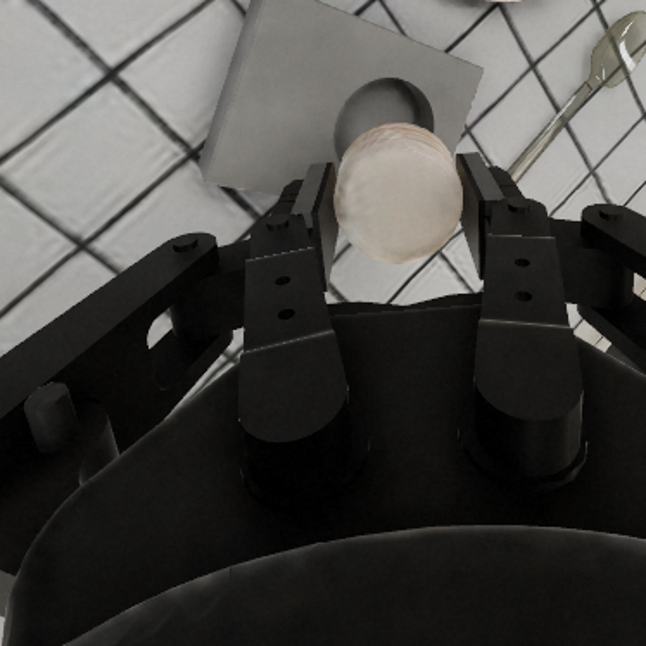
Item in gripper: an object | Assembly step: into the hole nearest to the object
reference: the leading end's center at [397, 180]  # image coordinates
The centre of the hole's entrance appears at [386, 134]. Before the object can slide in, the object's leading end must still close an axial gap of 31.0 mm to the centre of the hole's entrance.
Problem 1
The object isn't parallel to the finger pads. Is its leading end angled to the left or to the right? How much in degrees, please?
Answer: 0 degrees

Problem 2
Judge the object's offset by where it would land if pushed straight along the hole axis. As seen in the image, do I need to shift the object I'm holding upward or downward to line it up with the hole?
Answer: upward

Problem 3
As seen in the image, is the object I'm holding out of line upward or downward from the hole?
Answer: downward

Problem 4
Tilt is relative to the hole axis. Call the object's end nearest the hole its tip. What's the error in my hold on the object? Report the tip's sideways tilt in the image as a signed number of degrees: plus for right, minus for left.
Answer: 24°

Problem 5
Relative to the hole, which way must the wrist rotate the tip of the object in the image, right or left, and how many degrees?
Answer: Left, 24 degrees

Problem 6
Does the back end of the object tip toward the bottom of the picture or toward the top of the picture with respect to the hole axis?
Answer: Down

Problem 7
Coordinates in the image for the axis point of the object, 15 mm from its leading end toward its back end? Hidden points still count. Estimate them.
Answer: [398, 201]

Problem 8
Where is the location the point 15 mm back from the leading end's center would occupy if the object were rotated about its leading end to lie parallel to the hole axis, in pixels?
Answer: [418, 196]

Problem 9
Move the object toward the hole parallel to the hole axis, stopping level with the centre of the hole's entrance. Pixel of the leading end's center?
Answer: [362, 154]

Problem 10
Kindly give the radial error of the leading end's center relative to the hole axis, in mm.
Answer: 12
